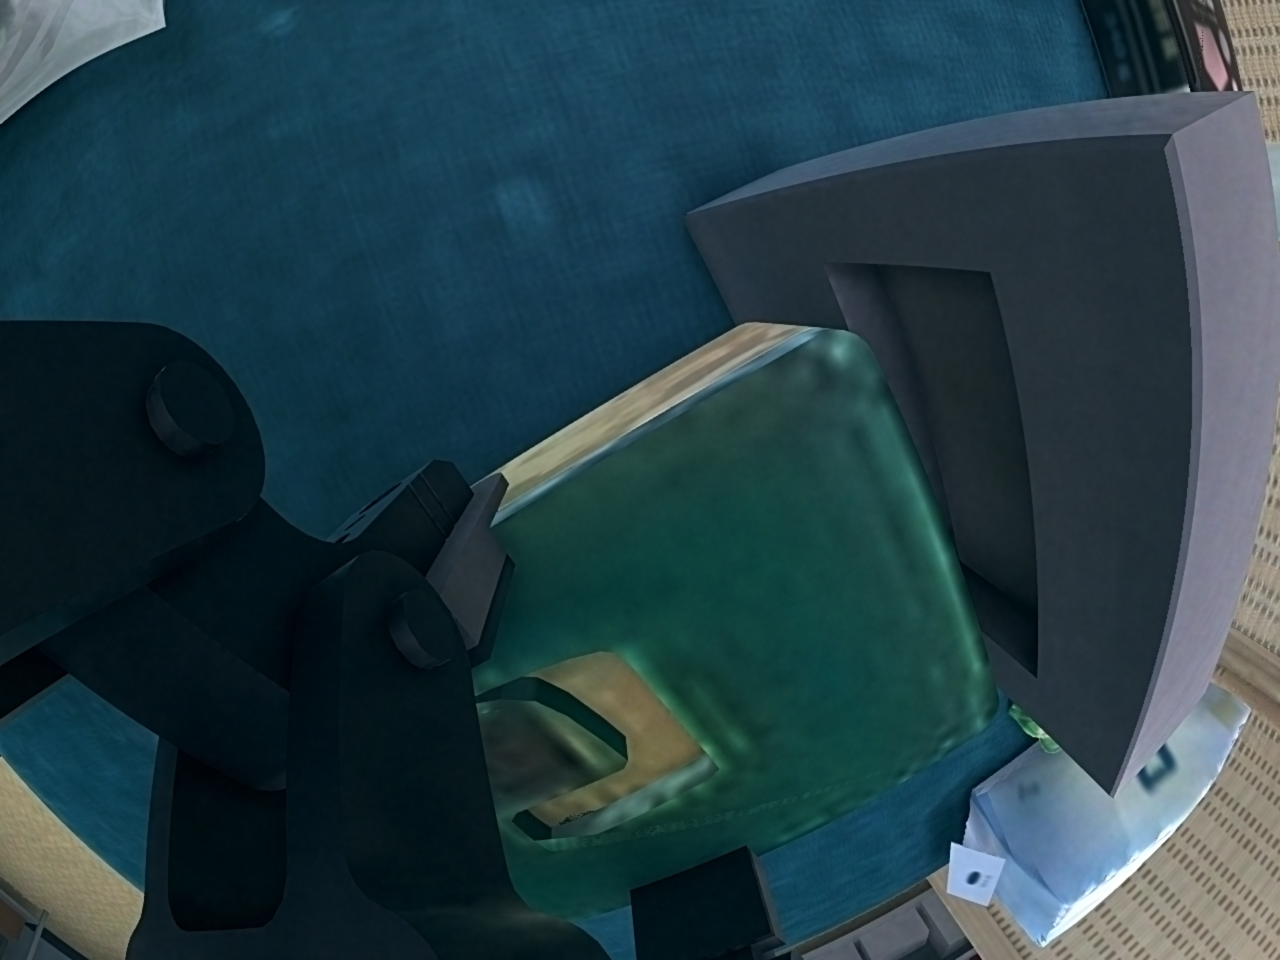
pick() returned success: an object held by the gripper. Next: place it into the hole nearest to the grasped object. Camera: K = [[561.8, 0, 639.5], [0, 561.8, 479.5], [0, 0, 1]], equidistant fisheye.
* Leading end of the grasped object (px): [899, 519]
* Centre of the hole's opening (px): [954, 484]
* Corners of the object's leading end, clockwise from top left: [765, 318], [859, 325], [1002, 710], [912, 615]
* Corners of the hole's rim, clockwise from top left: [821, 262], [989, 272], [1037, 678], [926, 585]
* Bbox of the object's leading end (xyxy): [765, 318, 1002, 710]
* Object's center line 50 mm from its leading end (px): [628, 688]
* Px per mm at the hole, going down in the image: 6.1
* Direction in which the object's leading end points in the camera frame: [0.84, -0.54, -0.09]
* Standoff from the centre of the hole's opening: 11.5 mm
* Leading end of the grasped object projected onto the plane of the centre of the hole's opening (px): [952, 480]
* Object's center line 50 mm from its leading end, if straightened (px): [623, 695]
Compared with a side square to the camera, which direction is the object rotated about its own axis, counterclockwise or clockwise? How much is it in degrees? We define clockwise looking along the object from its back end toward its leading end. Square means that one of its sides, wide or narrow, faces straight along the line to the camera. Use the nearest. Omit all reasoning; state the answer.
Clockwise, 35°
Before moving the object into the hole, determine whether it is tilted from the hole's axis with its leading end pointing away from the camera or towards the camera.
Towards
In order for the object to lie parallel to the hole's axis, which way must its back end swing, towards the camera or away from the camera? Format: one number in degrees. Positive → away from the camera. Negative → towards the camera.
-6
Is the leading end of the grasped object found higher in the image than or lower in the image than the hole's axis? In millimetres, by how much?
Higher, 0.7 mm
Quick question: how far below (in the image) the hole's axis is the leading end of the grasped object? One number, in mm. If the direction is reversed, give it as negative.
-0.7
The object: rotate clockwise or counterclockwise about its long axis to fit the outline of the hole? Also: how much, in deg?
Clockwise, 8°
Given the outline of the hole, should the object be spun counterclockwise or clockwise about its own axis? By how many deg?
Clockwise, 8°
